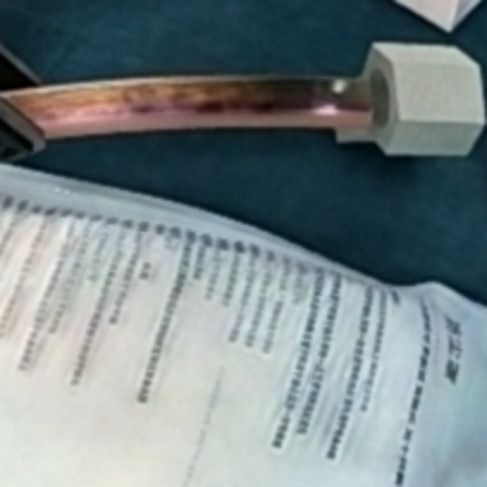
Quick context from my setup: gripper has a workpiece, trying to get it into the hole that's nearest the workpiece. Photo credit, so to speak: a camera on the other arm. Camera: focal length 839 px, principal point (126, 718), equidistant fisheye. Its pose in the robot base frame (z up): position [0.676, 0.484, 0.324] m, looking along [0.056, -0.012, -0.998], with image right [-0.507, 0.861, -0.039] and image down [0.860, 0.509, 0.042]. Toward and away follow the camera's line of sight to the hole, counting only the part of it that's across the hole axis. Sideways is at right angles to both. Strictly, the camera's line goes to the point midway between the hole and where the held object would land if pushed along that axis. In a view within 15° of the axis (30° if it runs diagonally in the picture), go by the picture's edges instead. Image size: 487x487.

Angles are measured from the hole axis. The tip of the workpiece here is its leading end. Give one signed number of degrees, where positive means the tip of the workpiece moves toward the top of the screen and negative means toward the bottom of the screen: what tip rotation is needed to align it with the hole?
3.3
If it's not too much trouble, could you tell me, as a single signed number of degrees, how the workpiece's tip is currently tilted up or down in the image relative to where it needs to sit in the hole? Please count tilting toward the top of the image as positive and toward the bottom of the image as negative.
-3.3°
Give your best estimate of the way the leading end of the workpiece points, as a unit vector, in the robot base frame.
[-0.57, 0.82, -0.01]
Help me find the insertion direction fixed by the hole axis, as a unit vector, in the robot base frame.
[-0.62, 0.78, 0.00]
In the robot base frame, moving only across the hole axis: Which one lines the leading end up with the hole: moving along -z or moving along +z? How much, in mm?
+z, 10.5 mm
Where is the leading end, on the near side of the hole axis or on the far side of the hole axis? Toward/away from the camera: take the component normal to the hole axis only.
far side
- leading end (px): (366, 104)
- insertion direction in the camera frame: [0.99, -0.14, -0.04]
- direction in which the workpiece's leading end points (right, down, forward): [1.00, -0.07, -0.03]
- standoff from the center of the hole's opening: 2.1 mm
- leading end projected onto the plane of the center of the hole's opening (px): (371, 104)
